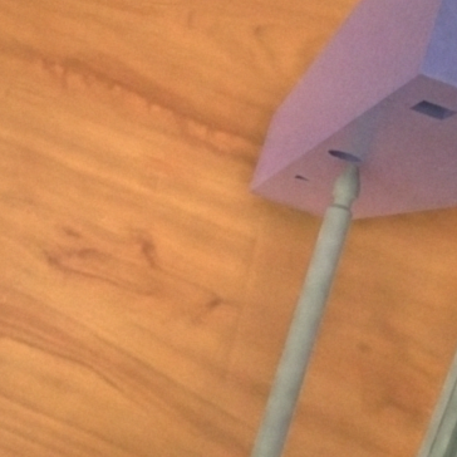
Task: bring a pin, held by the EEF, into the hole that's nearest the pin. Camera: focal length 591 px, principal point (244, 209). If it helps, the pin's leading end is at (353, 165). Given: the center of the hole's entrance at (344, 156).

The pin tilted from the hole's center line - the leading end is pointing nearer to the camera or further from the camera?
further
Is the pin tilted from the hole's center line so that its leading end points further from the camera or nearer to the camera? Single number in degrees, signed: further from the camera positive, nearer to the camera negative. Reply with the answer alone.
8
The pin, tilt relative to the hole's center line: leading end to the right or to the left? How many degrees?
0°
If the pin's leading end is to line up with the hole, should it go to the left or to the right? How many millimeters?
left, 2.7 mm
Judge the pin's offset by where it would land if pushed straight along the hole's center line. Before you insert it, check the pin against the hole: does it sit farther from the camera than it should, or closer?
Farther
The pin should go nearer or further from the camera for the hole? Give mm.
Nearer, 5.9 mm.
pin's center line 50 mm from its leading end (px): (289, 379)
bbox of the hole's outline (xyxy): [328, 150, 361, 162]
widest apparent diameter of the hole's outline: 34 px
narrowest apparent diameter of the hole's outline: 8 px
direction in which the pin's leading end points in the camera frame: [0.31, -0.92, 0.22]
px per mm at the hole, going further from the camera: 1.0
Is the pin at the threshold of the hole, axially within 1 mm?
yes
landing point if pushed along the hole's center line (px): (354, 164)
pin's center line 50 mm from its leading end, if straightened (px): (288, 375)
